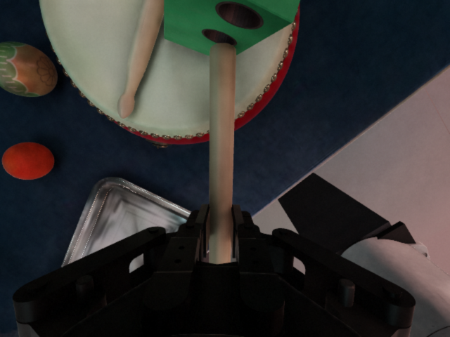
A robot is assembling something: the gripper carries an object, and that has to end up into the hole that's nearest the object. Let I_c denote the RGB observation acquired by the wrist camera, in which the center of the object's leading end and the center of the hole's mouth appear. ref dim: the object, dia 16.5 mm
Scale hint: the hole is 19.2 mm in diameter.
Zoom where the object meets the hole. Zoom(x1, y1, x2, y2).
zoom(140, 10, 270, 140)
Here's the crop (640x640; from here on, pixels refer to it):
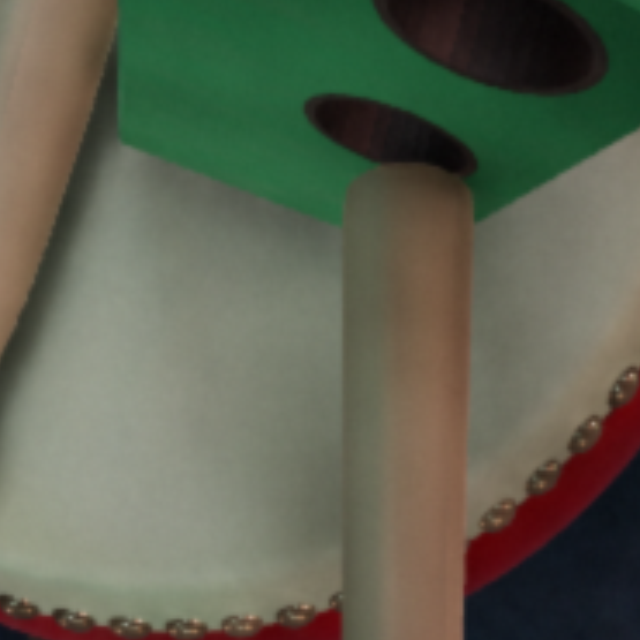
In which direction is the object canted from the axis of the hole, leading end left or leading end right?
left
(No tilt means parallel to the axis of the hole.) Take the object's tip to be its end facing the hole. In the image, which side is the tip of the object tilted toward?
Left
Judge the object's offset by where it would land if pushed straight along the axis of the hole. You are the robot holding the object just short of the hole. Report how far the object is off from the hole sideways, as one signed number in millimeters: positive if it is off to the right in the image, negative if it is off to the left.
+3.2 mm
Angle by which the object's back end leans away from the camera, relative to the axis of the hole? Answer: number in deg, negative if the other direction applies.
-3
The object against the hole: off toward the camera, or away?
away
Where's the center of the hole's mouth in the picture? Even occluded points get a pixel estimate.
(391, 139)
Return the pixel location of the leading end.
(409, 177)
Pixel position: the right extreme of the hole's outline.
(466, 166)
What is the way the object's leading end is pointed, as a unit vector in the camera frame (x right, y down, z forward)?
[0.02, -0.98, -0.21]
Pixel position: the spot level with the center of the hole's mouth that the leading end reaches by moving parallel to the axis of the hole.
(414, 156)
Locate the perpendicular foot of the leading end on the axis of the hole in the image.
(385, 160)
